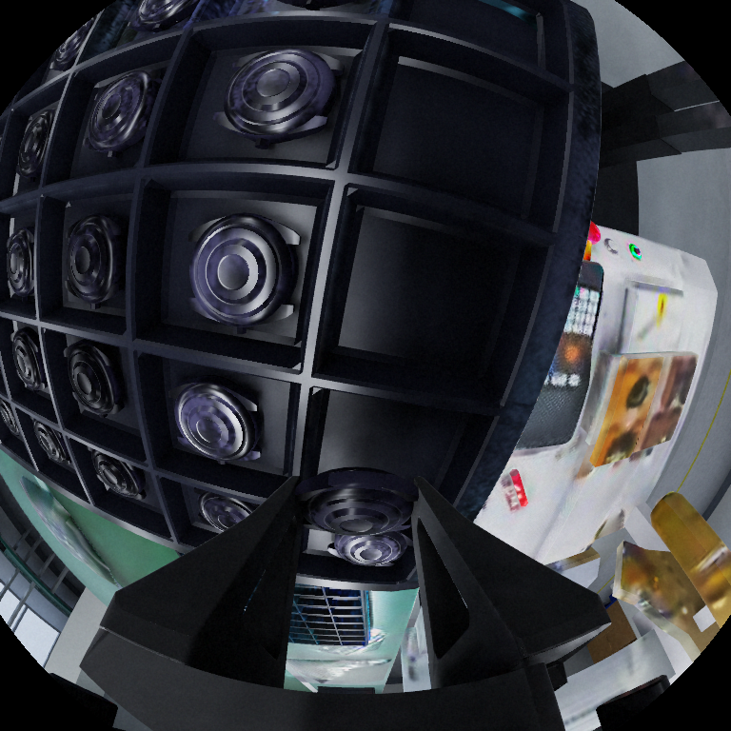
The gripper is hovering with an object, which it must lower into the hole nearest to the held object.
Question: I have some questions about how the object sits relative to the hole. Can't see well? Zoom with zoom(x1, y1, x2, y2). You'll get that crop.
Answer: zoom(110, 280, 560, 730)
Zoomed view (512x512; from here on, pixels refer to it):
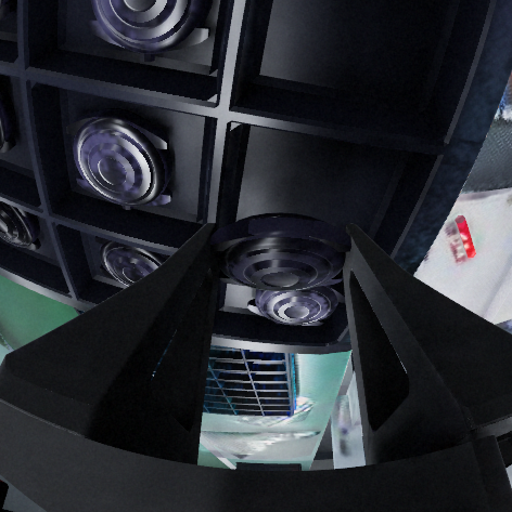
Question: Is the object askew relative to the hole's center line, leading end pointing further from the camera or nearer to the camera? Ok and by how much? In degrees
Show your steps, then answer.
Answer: Leading end at (281, 244)
10 mm back along its center line: (280, 272)
If it were straight, that would be at (280, 267)
The difference has a component of 5.3 px further from the camera
At about 2.06 px/mm, that's 5.3 / 2.06 = 2.6 mm
Its rear end leans asin(2.6 / 10) = 15° that way, so its leading end points nearer to the camera
So: nearer, 15 degrees
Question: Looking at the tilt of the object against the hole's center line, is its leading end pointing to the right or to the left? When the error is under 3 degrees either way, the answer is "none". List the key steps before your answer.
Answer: Leading end at (281, 244)
10 mm back along its center line: (280, 272)
If it were straight, that would be at (280, 267)
The difference has a component of 0.3 px to the left
At about 3.33 px/mm, that's 0.3 / 3.33 = 0.1 mm
Its rear end leans asin(0.1 / 10) = 1° that way, so its leading end points to the right
So: none
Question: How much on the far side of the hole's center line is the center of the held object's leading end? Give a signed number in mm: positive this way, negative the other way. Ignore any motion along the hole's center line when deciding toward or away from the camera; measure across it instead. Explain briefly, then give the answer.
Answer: Leading end at (281, 244), hole at (319, 216)
Gap along the axis ≈ 9.4 mm
Pushed straight in, it lands at (281, 225)
Its miss has a component of 6.2 px further from the camera
Scale that way ≈ 2.15 px/mm
Offset = 6.2 / 2.15 = 2.9 mm
So: +2.9
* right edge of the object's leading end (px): (343, 241)
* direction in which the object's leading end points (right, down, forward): [-0.01, -0.59, 0.80]
